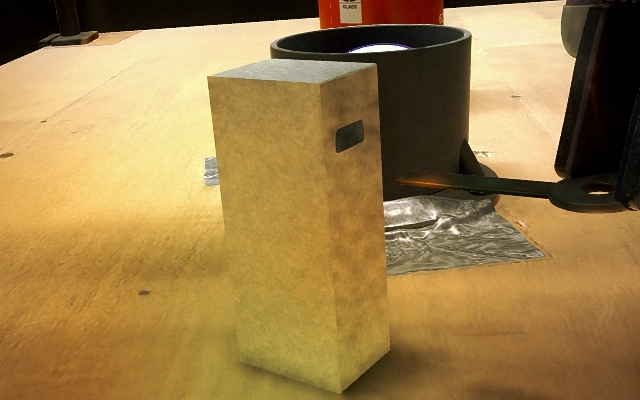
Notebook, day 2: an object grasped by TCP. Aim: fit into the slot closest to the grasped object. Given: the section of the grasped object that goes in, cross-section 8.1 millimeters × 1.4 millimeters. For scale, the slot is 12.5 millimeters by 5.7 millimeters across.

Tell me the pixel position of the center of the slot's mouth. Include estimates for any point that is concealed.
(349, 136)
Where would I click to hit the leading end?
(402, 176)
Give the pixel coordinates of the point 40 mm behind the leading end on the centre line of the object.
(573, 189)
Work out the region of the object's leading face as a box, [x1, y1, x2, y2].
[394, 170, 410, 183]
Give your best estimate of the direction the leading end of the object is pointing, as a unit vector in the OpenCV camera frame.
[-0.82, -0.08, 0.56]
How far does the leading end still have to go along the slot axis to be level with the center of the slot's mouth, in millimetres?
12.2 mm
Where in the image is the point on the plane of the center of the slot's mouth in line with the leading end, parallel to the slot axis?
(358, 170)
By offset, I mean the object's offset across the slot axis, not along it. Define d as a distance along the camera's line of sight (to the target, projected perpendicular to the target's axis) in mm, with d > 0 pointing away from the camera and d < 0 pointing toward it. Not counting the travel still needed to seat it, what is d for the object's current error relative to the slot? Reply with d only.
5.7
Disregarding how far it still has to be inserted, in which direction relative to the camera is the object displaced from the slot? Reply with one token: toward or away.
away
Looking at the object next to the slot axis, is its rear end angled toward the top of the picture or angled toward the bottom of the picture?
Up
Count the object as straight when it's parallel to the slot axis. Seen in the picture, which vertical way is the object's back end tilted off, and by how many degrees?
Up, 3°
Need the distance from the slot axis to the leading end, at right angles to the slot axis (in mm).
9.9 mm
